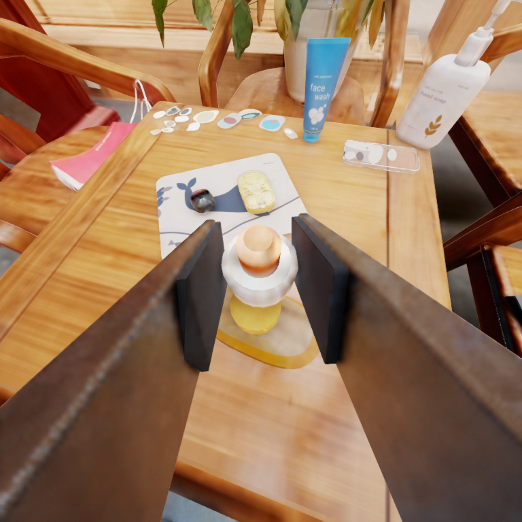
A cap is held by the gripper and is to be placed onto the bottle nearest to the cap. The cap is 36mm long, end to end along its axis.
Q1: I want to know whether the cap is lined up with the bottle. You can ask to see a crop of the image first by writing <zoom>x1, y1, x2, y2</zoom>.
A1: <zoom>160, 170, 340, 350</zoom>
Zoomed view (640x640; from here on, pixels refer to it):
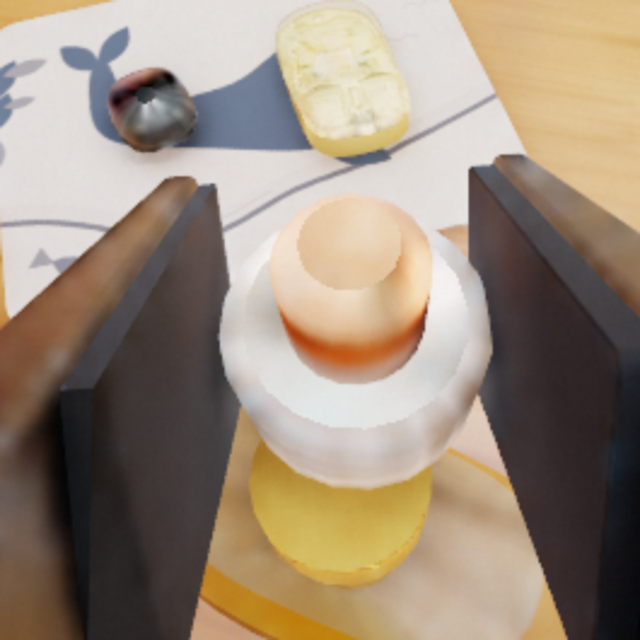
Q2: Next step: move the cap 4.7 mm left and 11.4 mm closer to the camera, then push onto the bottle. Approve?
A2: Not yet. Swing the cap's back end 4 deg farther from the camera, pivoting on its lower end. Then make that move, and push it straight on.
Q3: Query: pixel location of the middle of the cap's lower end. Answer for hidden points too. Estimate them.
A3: (359, 373)
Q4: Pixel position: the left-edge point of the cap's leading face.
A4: (245, 391)
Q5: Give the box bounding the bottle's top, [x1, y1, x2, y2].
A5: [249, 390, 432, 571]
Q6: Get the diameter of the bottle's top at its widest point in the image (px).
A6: 185
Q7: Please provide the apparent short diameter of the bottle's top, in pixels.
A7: 177
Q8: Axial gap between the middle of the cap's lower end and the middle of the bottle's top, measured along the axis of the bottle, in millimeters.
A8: 7.5 mm
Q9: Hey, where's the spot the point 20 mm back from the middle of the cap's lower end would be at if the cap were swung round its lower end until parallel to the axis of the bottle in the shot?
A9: (352, 303)
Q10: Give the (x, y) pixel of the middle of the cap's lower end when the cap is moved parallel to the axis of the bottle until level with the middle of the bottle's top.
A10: (361, 393)
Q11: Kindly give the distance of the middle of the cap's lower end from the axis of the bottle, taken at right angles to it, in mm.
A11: 12.3
